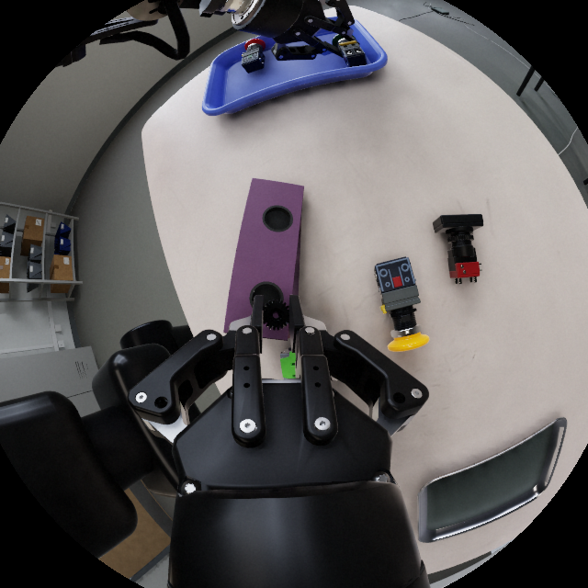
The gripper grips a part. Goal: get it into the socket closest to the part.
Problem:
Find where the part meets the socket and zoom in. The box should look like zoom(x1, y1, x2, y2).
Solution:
zoom(200, 260, 320, 380)
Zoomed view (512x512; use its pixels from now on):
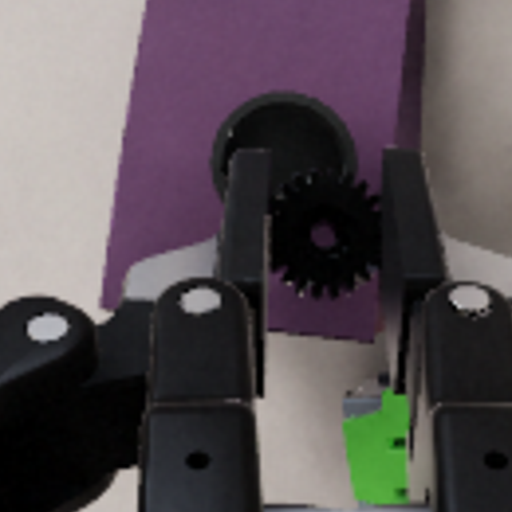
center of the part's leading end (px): (322, 238)
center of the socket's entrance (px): (284, 162)
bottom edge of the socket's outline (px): (283, 225)
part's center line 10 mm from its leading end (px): (324, 232)
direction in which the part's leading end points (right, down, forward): [-0.12, 0.20, 0.97]
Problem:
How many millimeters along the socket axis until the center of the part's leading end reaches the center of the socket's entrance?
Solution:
Hard to tell when looking along the axis: probably 5 to 25 mm. A look from the side would help.
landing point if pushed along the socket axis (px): (314, 244)
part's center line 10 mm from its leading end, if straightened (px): (327, 234)
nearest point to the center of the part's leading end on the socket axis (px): (288, 148)
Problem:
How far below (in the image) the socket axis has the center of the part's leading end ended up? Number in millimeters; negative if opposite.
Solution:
+16
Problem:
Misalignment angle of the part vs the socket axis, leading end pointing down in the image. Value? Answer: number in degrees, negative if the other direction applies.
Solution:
+2
